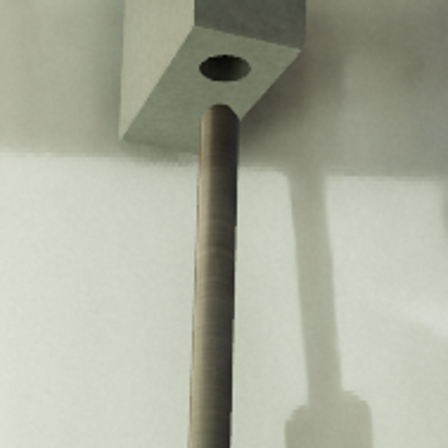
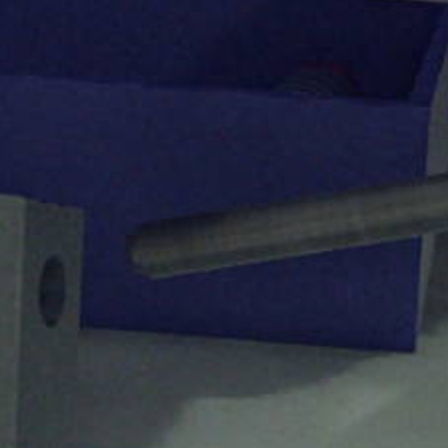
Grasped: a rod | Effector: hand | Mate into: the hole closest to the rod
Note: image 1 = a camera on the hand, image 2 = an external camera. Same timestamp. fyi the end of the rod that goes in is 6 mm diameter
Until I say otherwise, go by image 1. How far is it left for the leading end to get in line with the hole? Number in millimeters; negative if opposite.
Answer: -0.5

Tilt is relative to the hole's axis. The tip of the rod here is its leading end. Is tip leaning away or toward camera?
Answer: away

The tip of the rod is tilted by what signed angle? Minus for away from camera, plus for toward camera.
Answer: -14°

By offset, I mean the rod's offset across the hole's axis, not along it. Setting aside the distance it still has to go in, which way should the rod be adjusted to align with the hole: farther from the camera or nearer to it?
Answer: Farther

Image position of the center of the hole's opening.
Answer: [224, 68]

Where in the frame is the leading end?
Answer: [220, 111]

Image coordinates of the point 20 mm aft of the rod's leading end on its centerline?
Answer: [216, 227]

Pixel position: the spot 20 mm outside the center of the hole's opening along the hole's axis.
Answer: [219, 195]

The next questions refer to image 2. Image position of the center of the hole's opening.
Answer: [52, 291]

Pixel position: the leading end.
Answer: [131, 253]

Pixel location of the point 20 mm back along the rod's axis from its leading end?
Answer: [308, 224]

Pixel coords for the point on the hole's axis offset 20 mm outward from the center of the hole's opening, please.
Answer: [230, 307]

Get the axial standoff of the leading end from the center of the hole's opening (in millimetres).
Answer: 9.3

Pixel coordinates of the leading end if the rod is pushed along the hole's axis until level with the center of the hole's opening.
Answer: [46, 246]

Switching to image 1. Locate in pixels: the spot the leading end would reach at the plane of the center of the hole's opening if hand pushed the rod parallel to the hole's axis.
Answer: [222, 50]

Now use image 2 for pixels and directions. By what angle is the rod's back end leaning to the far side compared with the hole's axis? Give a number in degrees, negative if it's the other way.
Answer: -4

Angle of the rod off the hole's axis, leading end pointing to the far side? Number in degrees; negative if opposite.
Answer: 4
